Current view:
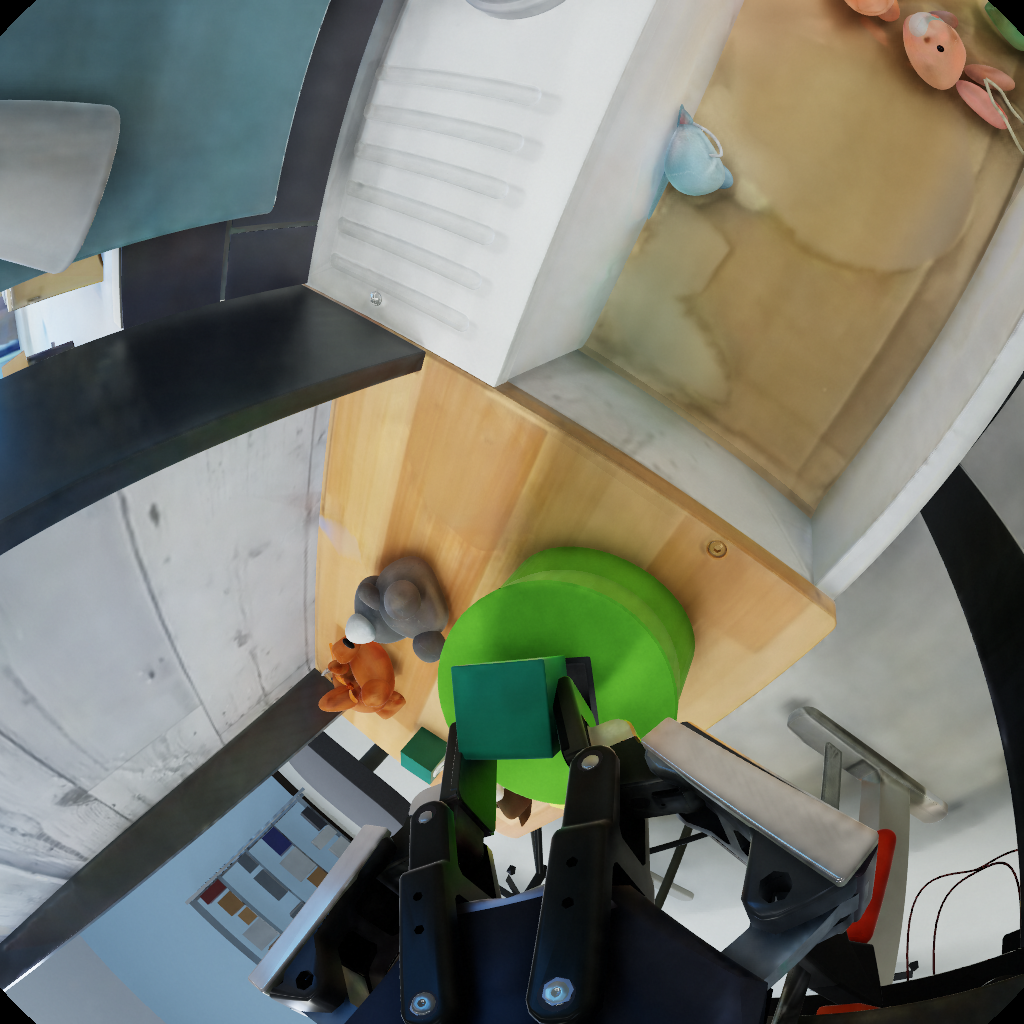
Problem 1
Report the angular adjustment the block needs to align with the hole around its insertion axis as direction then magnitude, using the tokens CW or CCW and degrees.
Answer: CW 2
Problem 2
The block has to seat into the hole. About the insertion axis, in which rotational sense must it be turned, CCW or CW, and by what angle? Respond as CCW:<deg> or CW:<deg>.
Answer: CW:2
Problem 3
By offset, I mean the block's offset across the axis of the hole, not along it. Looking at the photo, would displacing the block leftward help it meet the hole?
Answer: No
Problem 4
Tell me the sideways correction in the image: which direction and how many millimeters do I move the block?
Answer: Right, 5.4 mm
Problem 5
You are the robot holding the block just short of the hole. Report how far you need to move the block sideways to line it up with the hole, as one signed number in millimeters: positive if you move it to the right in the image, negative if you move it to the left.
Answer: +5.4 mm
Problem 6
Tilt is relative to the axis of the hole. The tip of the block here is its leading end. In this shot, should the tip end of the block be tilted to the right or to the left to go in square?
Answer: It should be tilted to the right.
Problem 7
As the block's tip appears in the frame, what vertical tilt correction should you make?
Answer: Tip tilted up
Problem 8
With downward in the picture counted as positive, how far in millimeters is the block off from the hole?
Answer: -3.9 mm
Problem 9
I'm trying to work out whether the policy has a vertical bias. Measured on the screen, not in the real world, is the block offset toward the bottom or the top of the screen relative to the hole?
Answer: Top
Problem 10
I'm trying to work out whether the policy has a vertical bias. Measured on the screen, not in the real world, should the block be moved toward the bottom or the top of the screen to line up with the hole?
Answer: Bottom
